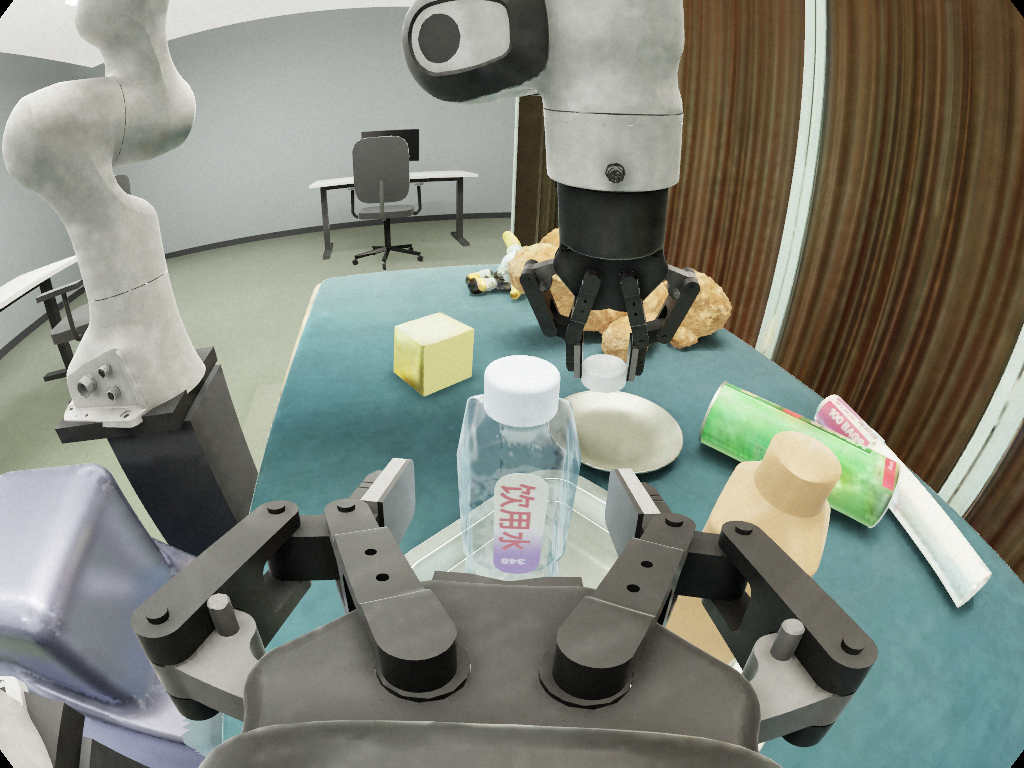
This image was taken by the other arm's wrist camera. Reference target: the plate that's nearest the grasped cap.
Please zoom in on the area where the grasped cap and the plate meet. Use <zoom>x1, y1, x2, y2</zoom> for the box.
<zoom>400, 240, 740, 580</zoom>
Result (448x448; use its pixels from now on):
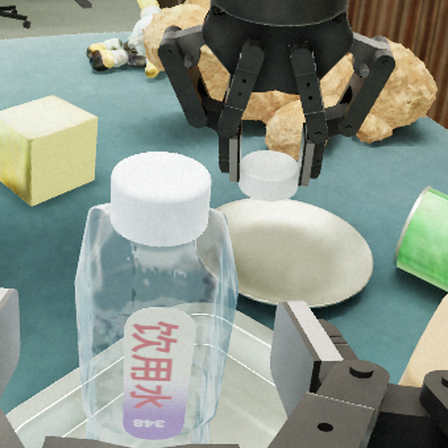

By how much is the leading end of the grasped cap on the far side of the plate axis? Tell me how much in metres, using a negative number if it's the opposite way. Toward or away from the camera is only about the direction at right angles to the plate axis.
-0.0107

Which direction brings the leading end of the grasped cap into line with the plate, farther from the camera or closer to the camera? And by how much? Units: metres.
0.0107 m farther

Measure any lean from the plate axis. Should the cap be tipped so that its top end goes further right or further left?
right
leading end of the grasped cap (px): (268, 185)
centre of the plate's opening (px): (285, 245)
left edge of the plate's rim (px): (199, 228)
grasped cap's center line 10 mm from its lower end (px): (269, 172)
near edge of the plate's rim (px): (275, 301)
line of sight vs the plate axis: 55°
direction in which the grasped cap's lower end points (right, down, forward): [0.03, 0.84, 0.54]
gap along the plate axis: 0.0523 m
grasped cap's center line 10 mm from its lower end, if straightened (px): (270, 172)
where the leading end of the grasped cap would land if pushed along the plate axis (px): (257, 248)
